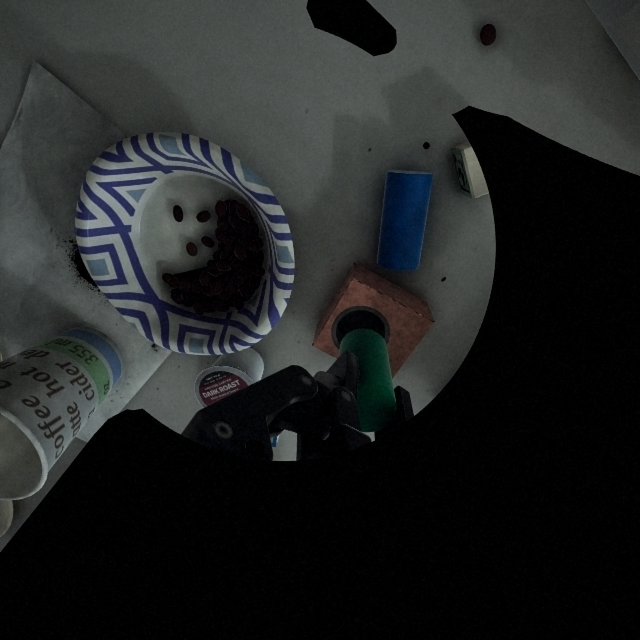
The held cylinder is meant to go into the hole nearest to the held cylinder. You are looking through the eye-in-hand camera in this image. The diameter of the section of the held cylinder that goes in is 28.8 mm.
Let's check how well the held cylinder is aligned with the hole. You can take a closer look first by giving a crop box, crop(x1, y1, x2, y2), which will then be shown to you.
crop(270, 240, 440, 410)
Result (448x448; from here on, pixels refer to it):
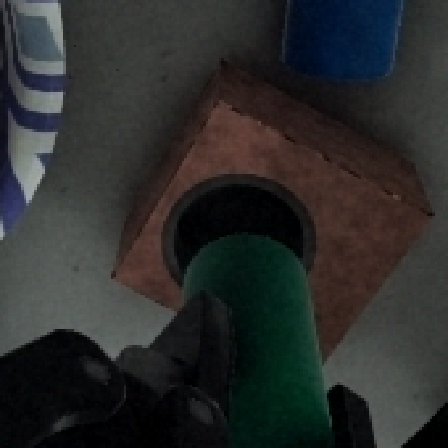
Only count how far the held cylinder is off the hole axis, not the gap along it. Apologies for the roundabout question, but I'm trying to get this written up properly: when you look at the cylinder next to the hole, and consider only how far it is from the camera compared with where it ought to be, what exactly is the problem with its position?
It's too close to the camera
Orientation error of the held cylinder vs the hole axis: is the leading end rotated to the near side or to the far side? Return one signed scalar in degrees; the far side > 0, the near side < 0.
1
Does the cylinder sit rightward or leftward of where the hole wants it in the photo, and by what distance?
Rightward, 1.8 mm
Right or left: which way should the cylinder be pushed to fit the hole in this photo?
It should be pushed to the left.
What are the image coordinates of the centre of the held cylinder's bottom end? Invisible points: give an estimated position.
(245, 288)
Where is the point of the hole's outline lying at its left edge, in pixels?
(173, 244)
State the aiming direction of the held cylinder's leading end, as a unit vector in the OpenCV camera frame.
[0.08, -0.40, 0.91]
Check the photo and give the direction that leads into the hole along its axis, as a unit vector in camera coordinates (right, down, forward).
[0.10, -0.42, 0.90]
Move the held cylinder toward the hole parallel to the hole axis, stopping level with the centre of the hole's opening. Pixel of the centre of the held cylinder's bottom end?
(245, 226)
